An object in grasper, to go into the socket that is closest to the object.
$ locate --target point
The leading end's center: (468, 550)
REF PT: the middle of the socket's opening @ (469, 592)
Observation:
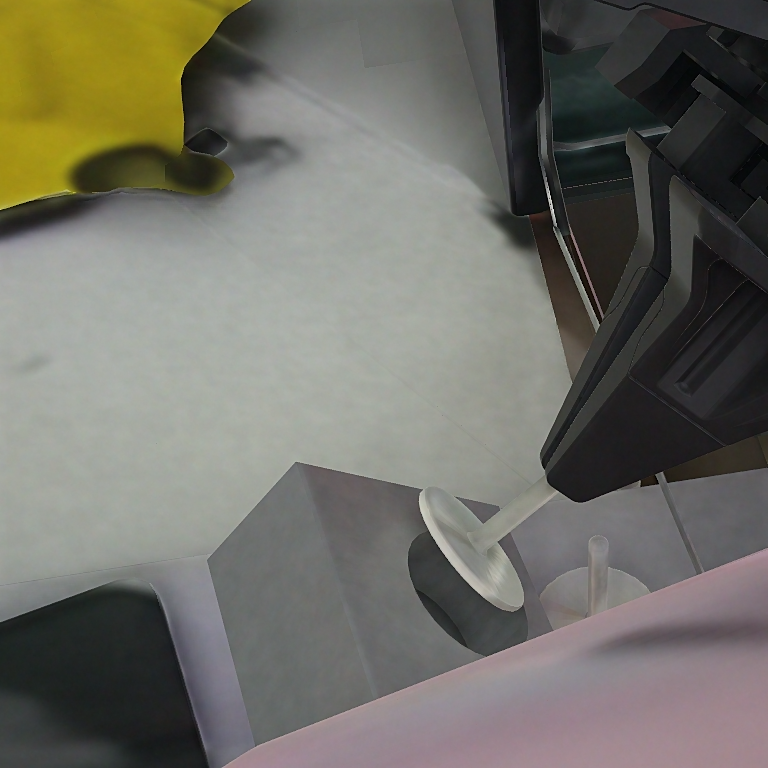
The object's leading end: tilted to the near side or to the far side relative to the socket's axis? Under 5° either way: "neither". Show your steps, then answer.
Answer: If it were straight, the object would be seen about 58° from end-on
It's seen about 74° from end-on
Its rear end leans 74 - 58 = 16° to the far side, so its leading end points to the near side
Final answer: Near side
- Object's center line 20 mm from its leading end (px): (534, 497)
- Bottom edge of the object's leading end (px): (516, 610)
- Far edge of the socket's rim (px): (497, 564)
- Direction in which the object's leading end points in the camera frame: [-0.73, 0.63, 0.25]
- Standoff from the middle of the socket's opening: 7.3 mm
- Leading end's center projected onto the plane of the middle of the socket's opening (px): (449, 568)
